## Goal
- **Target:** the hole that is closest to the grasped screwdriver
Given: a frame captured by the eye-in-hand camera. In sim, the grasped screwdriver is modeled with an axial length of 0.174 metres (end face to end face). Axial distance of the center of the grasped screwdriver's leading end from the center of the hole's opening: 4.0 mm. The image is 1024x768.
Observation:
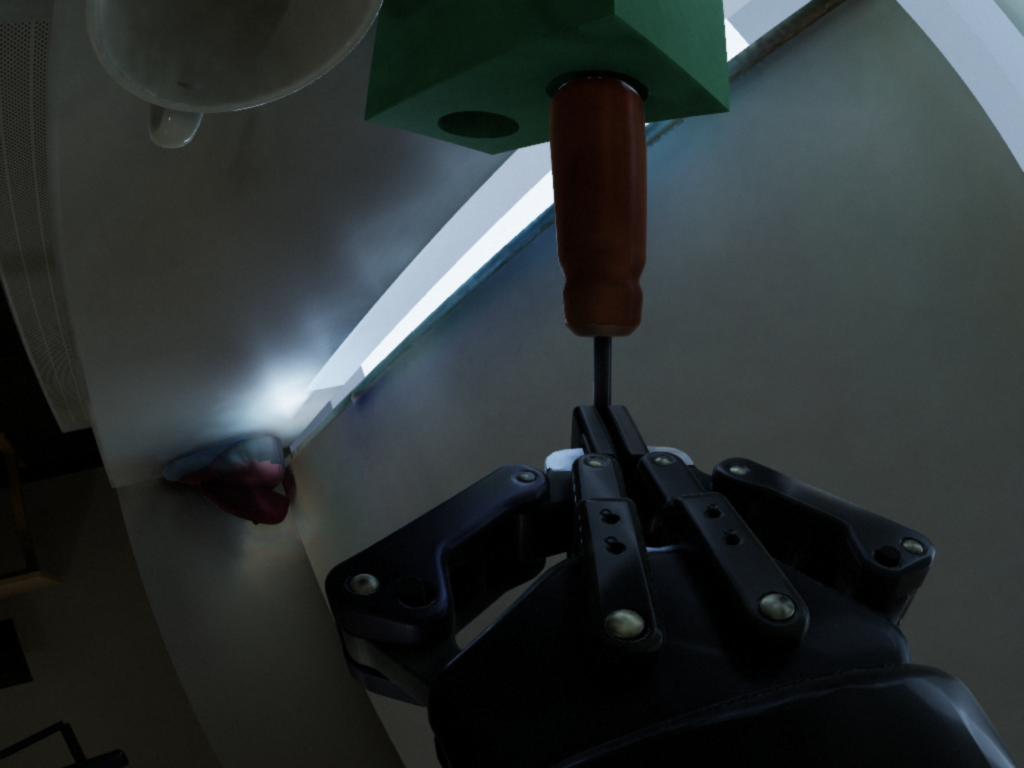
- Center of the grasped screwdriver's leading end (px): (595, 95)
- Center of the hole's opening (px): (597, 92)
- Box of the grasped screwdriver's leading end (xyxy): [552, 74, 639, 114]
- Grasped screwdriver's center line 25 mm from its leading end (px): (598, 158)
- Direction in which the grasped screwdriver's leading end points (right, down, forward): [0.00, -1.00, -0.04]
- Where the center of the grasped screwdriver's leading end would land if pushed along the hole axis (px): (596, 86)
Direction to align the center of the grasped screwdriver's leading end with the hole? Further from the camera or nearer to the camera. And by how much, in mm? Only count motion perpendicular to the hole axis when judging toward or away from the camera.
5.4 mm further
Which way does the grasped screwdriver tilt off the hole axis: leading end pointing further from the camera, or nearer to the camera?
Further
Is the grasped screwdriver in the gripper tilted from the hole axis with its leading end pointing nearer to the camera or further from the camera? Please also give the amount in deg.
5.5° further
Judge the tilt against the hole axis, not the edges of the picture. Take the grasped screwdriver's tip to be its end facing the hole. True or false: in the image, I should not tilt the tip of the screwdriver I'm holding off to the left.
True
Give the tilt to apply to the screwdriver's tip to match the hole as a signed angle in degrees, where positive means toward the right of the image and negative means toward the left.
+4.0°
